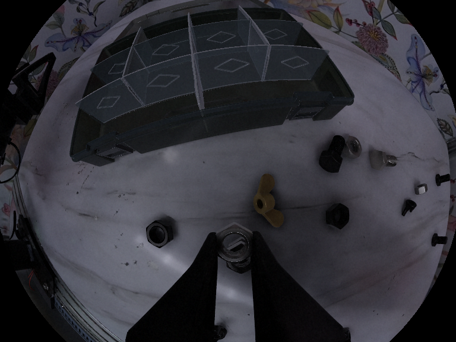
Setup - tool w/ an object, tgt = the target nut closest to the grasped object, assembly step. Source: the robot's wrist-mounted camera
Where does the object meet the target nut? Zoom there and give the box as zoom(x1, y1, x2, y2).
zoom(170, 170, 320, 320)
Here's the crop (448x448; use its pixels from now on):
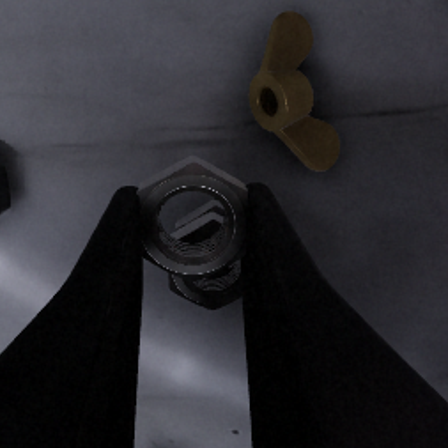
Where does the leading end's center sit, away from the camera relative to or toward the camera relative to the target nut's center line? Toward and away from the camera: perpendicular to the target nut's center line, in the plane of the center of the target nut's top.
toward
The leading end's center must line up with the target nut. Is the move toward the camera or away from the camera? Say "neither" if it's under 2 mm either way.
away
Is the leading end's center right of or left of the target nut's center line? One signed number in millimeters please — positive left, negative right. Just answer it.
3.7
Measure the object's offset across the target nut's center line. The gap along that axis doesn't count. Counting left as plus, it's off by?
3.7 mm
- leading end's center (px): (192, 211)
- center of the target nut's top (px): (212, 267)
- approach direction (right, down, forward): [0.03, 0.21, 0.98]
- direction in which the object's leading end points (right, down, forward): [0.02, 0.16, 0.99]
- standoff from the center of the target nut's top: 14.7 mm
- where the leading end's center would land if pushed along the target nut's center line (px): (191, 199)
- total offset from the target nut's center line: 19.9 mm
